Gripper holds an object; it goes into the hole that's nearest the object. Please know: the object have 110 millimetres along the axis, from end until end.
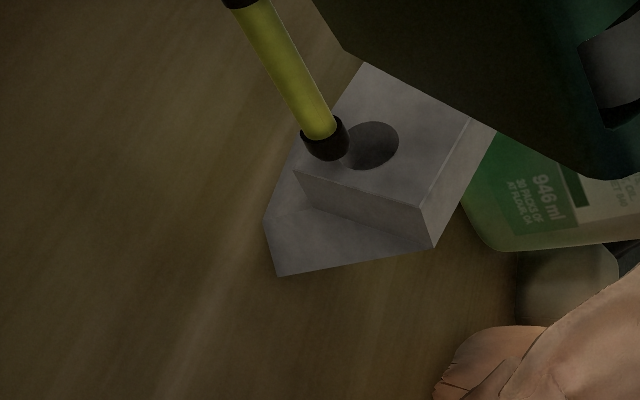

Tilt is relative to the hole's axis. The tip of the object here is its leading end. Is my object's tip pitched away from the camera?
No.
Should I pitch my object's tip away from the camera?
Yes.
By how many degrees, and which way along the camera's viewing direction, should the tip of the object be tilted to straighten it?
7° away from the camera
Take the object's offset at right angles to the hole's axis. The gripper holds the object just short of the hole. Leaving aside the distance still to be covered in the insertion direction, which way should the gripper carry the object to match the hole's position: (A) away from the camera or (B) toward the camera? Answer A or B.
A
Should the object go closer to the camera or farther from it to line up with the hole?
Farther
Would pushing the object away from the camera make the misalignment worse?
No
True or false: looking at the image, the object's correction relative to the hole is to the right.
True
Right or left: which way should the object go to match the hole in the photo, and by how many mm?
Right, 9.6 mm
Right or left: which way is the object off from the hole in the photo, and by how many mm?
Left, 9.6 mm
